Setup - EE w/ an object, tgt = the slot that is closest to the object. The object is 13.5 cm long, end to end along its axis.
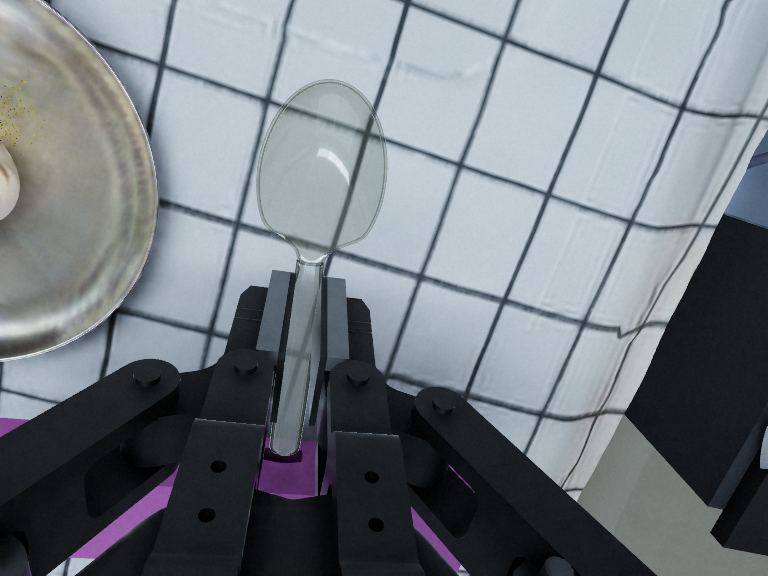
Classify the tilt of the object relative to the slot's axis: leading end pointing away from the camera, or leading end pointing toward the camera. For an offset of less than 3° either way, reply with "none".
none
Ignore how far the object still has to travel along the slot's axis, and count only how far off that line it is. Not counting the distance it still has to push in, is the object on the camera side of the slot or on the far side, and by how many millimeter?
On the camera side, 2 mm.
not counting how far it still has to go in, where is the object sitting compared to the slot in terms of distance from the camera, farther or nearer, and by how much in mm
nearer, 2 mm
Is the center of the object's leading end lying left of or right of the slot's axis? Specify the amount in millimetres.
0 mm
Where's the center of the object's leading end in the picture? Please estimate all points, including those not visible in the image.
[283, 455]
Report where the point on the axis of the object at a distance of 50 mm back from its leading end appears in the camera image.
[296, 355]
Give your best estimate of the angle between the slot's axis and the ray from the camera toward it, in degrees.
37°
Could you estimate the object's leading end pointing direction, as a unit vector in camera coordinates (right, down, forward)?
[-0.18, 0.78, 0.60]
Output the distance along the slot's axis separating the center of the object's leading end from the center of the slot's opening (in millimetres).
3 mm
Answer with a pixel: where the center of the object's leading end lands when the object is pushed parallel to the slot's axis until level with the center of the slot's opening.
[282, 460]
